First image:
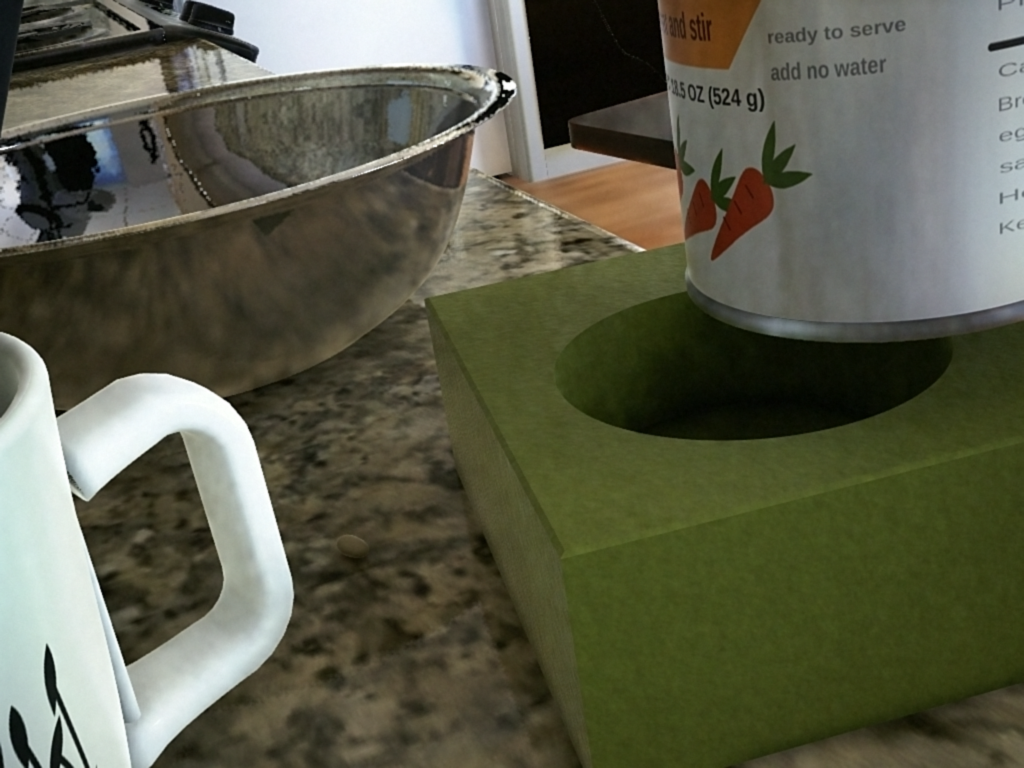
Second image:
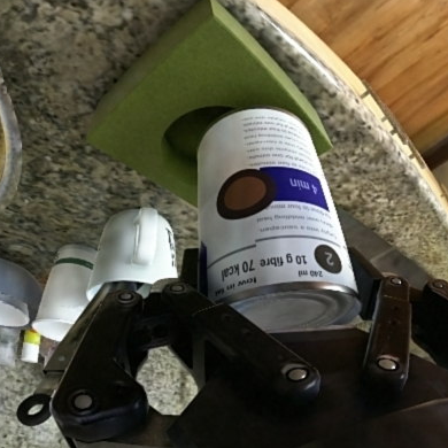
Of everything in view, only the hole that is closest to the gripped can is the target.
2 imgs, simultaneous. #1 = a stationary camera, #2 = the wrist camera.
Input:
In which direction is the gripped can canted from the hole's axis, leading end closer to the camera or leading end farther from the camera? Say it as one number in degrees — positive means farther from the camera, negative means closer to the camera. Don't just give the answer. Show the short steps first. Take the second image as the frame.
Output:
If it were straight, the gripped can would be seen about 43° from end-on
It's seen about 42° from end-on
Its back end leans 43 - 42 = 1° closer to the camera, so its leading end points farther from the camera
Answer: +1

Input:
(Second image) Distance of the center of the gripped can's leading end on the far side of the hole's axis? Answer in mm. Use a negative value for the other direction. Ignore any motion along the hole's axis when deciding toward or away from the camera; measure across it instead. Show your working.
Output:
The second image: leading end at (255, 153), hole at (215, 151)
The first image: leading end at (887, 265), hole at (746, 350)
Let g be the gap along the axis, d the offset away from the second image's camera, and s the offset to the right in the second image
s ≈ 26.0 mm
In the second image it looks 3.0 mm out along the axis: 0.66 g + 0.75 d - 0.06 s = 3.0
In the first image it looks 13.7 mm out along the axis: 0.92 g - 0.39 d - 0.08 s = 13.7
Solving: g = 14.4 mm, d = -6.6 mm
Answer: -6.6

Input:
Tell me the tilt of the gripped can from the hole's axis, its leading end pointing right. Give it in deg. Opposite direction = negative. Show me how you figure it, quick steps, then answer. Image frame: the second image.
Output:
Leading end at (255, 153)
50 mm back along its center line: (265, 214)
If it were straight, that would be at (267, 214)
The difference has a component of 1.7 px left
At about 1.83 px/mm, that's 1.7 / 1.83 = 0.9 mm
Its back end leans asin(0.9 / 50) = 1° that way, so its leading end points right
Answer: +1

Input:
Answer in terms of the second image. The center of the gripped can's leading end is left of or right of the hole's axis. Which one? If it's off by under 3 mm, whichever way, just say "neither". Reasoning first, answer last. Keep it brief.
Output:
Leading end at (255, 153), hole at (215, 151)
Gap along the axis ≈ 14.5 mm
Pushed straight in, it lands at (252, 138)
Its miss has a component of 38.4 px right
Scale that way ≈ 1.48 px/mm
Offset = 38.4 / 1.48 = 25.9 mm
Answer: Right
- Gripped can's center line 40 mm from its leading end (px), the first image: (877, 47)
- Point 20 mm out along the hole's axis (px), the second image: (217, 172)
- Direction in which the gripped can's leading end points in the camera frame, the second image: [-0.02, -0.84, 0.55]
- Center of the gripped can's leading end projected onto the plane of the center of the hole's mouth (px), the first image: (889, 336)

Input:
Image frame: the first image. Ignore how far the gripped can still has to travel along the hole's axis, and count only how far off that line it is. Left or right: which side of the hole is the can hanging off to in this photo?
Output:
right

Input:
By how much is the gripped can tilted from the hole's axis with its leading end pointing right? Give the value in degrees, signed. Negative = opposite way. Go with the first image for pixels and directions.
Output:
+1
